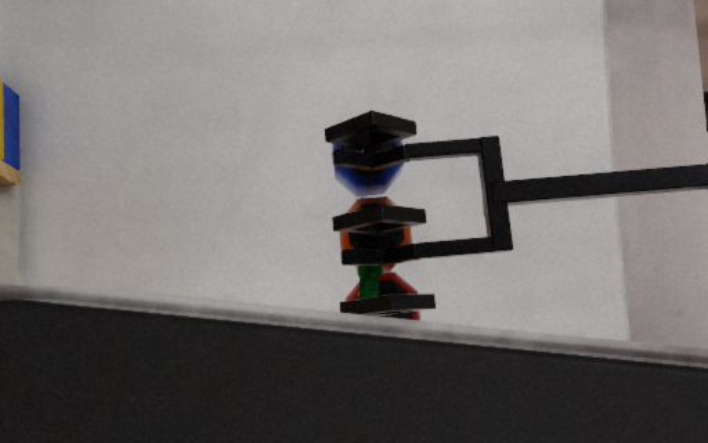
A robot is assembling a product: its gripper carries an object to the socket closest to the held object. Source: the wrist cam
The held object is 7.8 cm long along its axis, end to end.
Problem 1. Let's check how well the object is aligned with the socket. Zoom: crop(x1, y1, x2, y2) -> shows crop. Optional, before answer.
crop(280, 190, 420, 330)
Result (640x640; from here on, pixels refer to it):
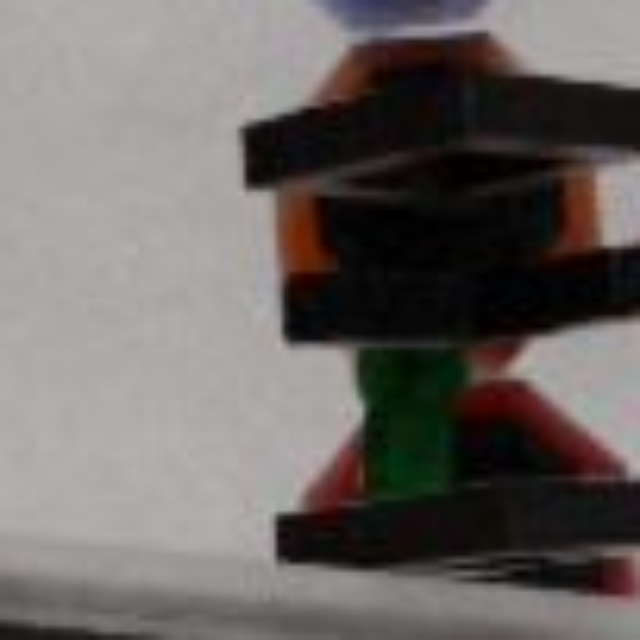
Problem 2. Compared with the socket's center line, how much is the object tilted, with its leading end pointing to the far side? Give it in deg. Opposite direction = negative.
-10
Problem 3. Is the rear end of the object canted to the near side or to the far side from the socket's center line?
Far side
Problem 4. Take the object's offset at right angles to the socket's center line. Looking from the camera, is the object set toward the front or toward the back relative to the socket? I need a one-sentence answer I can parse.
It is set toward the back.
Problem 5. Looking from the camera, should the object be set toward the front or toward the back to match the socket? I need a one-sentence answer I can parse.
It should be set toward the front.
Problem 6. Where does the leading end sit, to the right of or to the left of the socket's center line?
Left
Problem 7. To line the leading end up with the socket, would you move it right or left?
Right
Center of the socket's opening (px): (457, 171)
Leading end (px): (415, 310)
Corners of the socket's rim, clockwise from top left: (323, 182), (465, 148), (590, 160), (449, 192)
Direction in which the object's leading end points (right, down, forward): [0.07, -1.00, 0.00]
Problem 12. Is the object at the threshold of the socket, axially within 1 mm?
No
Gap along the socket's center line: 5.5 mm
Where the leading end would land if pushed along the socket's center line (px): (404, 192)
